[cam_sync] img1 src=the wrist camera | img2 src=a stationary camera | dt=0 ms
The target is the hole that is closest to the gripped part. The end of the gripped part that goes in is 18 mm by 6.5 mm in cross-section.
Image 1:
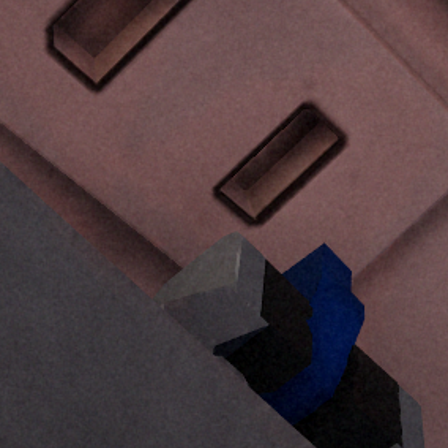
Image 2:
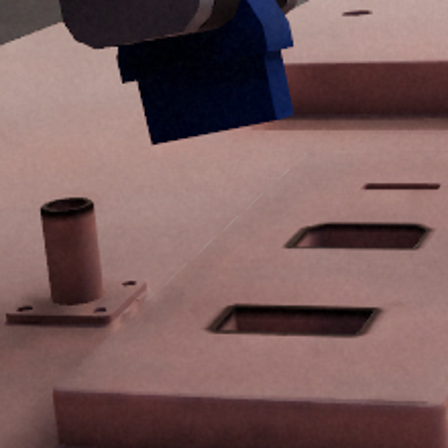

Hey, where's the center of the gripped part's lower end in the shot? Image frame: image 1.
(293, 289)
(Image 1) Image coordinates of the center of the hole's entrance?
(280, 165)
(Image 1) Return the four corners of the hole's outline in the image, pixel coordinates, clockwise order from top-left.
(218, 191), (306, 107), (341, 140), (254, 222)
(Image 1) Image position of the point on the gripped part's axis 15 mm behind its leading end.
(287, 348)
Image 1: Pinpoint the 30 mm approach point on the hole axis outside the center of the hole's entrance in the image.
(312, 256)
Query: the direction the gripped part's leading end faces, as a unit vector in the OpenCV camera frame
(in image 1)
[0.03, -0.46, 0.88]
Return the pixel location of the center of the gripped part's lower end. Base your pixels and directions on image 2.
(223, 130)
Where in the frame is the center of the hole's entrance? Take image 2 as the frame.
(294, 319)
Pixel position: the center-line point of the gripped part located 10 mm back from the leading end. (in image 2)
(206, 54)
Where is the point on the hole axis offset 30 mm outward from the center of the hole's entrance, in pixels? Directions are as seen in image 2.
(276, 104)
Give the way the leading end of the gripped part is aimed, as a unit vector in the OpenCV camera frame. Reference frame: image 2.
[0.21, 0.97, 0.09]
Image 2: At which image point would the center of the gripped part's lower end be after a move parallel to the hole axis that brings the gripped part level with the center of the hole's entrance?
(241, 327)
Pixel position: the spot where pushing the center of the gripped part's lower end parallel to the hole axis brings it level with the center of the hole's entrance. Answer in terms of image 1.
(266, 204)
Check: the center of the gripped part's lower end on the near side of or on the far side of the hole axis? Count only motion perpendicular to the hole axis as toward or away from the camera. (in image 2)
Near side
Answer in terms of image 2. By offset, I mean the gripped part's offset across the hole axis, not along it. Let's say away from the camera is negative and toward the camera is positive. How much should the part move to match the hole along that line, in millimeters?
-1 mm
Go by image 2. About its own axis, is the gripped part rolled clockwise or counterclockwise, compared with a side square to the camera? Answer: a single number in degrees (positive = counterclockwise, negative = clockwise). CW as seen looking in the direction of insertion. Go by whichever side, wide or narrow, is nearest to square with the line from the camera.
-23
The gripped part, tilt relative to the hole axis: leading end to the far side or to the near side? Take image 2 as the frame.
Near side
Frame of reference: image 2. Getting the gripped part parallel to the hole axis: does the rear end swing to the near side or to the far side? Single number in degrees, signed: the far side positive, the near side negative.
-10
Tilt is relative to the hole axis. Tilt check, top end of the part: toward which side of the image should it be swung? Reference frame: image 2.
Right
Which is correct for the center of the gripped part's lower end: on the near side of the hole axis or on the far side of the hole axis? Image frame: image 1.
Far side
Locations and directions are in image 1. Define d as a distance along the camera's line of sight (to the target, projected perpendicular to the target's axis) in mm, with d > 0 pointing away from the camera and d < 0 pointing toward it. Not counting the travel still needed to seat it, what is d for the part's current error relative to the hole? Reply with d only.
6
